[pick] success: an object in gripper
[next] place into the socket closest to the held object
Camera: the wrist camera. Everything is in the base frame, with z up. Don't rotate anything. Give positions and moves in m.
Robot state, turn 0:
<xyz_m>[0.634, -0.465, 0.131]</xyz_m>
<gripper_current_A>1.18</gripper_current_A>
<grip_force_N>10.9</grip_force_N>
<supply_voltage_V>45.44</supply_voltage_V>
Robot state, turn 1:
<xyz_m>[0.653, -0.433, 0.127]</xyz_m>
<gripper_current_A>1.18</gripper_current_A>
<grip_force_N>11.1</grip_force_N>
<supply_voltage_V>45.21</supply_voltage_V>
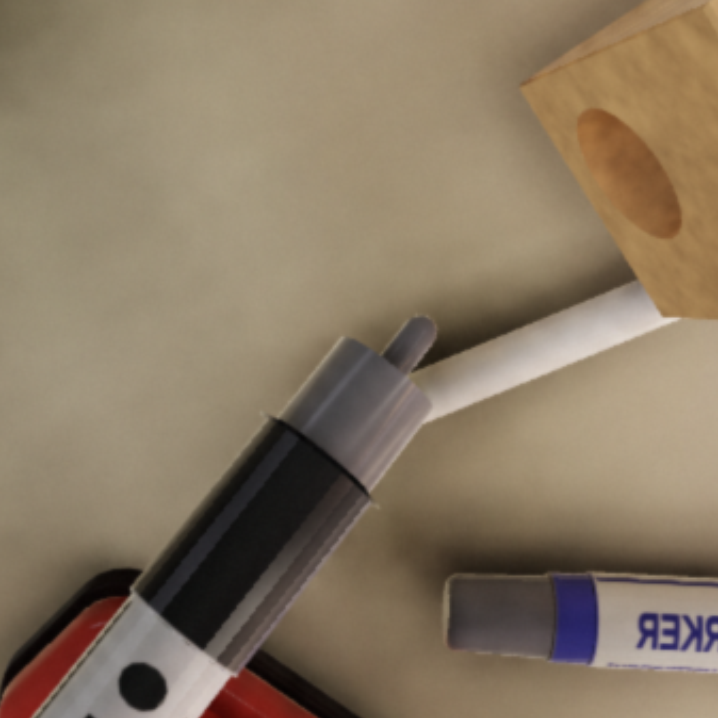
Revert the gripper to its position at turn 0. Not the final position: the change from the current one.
[-0.019, -0.032, 0.004]
